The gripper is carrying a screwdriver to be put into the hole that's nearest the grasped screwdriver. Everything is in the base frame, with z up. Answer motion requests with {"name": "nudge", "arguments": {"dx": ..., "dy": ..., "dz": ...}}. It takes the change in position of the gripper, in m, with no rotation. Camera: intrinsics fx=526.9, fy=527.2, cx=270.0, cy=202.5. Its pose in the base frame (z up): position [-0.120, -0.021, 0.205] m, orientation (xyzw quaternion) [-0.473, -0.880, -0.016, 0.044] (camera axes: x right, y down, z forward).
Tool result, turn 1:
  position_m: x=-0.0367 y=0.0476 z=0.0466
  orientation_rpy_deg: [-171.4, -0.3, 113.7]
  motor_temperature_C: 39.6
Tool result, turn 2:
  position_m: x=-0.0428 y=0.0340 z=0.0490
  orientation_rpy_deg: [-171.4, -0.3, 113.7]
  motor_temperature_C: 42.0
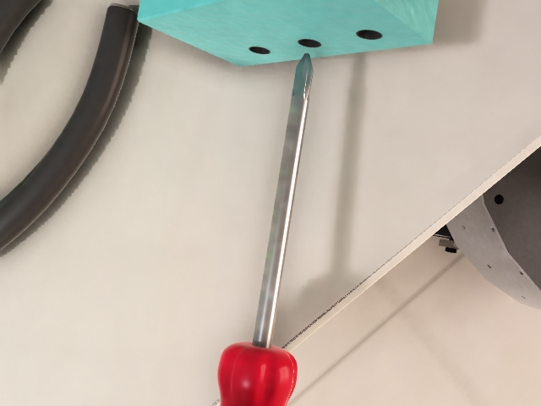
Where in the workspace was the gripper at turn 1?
x=-0.0367 y=0.0476 z=0.0466
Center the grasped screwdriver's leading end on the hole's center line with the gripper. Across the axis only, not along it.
{"name": "nudge", "arguments": {"dx": 0.0000, "dy": -0.0001, "dz": 0.0019}}
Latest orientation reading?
[-171.4, -0.3, 113.7]
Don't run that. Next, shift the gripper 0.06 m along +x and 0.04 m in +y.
{"name": "nudge", "arguments": {"dx": 0.0600, "dy": 0.0400, "dz": 0.0000}}
